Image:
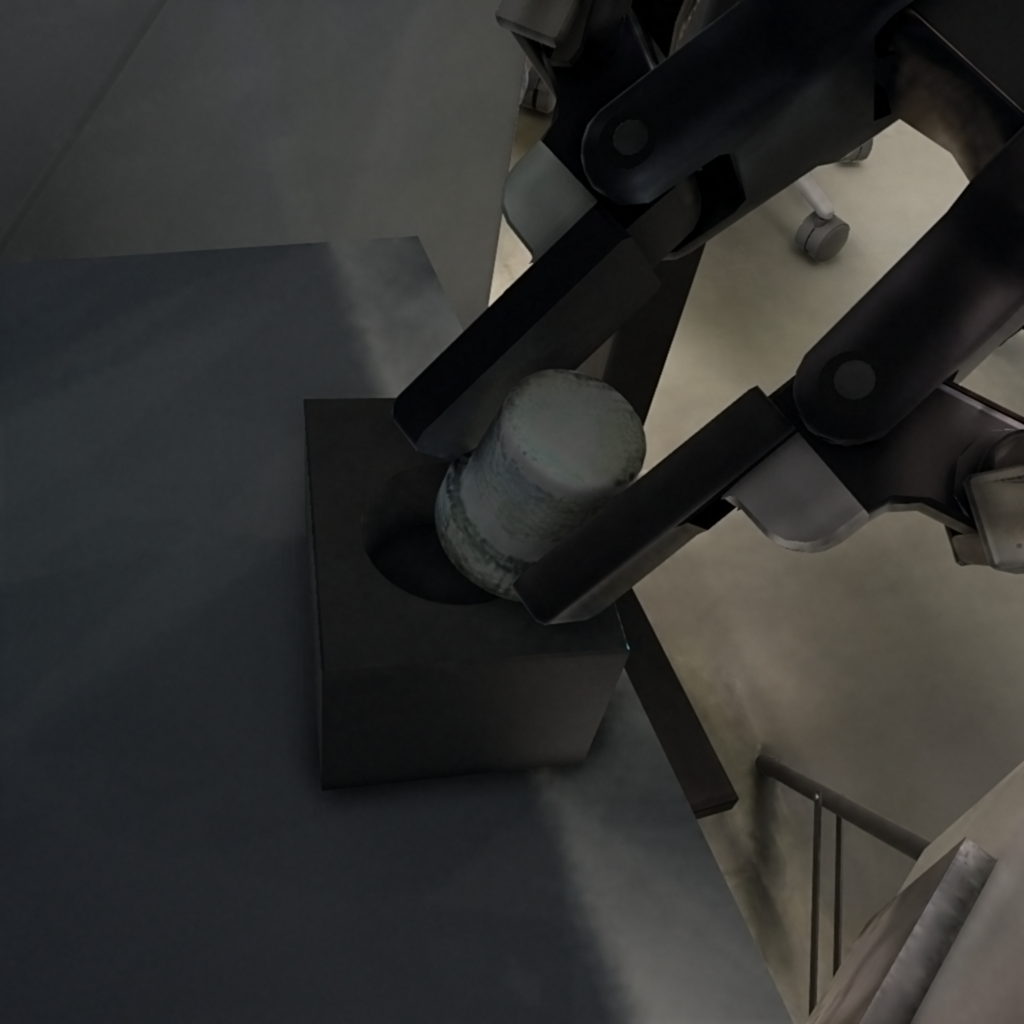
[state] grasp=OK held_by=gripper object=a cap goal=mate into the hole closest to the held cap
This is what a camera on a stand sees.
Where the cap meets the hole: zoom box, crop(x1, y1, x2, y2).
crop(130, 240, 670, 780)
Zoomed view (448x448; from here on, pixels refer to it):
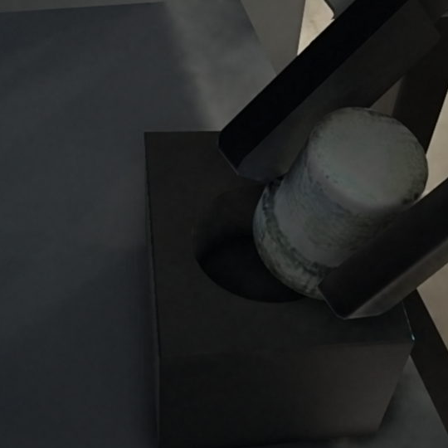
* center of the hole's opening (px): (269, 239)
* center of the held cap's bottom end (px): (321, 237)
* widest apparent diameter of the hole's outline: 154 px
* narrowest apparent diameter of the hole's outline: 117 px
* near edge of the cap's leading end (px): (309, 298)
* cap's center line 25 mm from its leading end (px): (372, 153)
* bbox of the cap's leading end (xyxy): [251, 178, 388, 301]
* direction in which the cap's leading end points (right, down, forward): [-0.30, 0.52, 0.80]
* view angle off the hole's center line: 41°
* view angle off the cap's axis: 37°
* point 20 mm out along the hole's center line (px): (281, 161)

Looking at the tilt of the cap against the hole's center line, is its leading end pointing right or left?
left

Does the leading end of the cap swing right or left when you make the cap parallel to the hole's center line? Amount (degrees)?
right, 10°

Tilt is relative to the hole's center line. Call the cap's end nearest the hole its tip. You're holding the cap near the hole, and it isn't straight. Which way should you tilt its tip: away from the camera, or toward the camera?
toward

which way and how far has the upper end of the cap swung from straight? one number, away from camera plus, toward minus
-7°

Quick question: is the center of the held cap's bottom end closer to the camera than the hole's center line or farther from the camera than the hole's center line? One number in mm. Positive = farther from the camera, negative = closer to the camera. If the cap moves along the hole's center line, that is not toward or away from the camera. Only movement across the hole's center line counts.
-1.5
